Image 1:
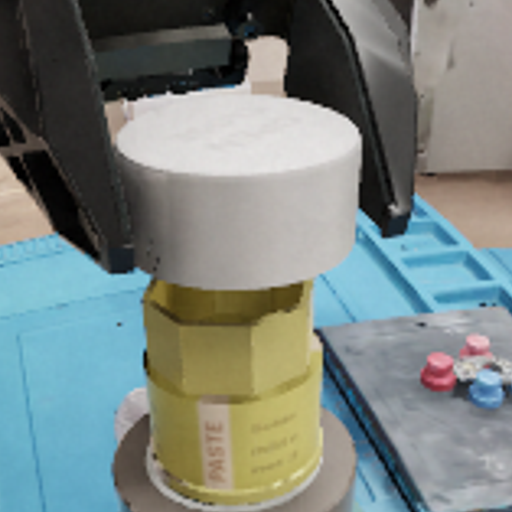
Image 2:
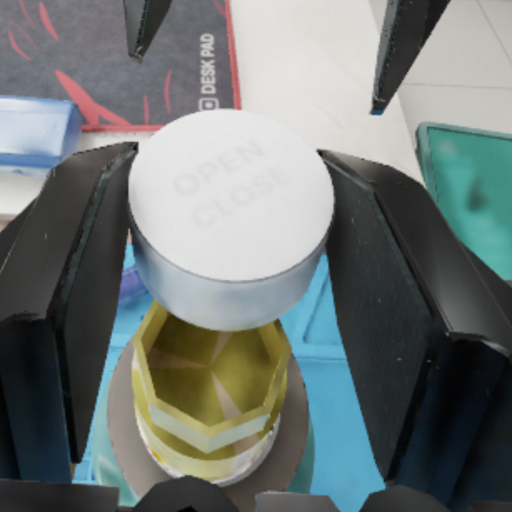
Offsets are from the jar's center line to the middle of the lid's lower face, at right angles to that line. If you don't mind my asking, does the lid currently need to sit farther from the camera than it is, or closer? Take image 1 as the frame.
farther
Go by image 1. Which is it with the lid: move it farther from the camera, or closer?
Move it farther from the camera, 13.7 mm.
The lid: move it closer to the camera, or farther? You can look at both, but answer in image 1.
Farther
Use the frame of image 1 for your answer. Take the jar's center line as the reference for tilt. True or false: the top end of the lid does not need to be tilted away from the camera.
False
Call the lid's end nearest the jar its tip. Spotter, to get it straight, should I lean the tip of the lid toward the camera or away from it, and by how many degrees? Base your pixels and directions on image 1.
Toward the camera, 2°
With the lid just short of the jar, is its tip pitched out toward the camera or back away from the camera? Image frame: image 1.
Back away from the camera
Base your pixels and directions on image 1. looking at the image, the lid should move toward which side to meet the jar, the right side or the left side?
the left side
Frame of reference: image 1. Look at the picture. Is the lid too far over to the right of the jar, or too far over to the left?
right
